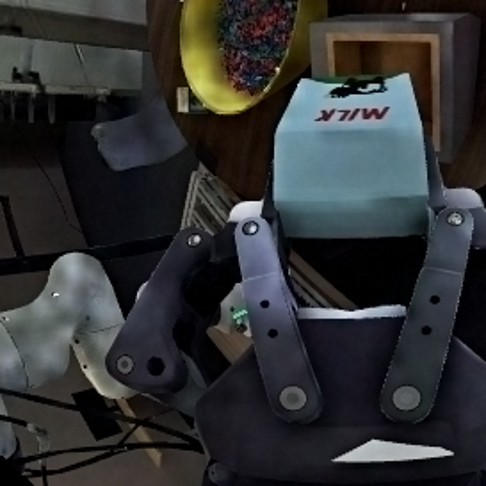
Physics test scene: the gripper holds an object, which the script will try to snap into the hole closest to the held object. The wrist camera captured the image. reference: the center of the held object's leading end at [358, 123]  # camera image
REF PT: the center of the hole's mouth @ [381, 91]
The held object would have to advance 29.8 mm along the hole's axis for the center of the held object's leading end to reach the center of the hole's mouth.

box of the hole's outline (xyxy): [333, 40, 432, 144]
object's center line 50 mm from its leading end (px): [355, 182]
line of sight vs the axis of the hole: 27°
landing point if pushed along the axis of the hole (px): [381, 106]
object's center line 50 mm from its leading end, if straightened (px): [303, 164]
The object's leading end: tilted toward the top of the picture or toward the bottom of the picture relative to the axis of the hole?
up
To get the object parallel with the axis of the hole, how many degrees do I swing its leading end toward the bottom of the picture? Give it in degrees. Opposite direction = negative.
+7
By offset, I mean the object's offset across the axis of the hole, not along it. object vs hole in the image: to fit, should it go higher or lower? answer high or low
high
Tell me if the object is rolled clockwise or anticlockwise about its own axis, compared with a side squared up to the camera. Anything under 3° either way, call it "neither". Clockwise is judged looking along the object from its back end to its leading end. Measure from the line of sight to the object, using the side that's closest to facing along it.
anticlockwise
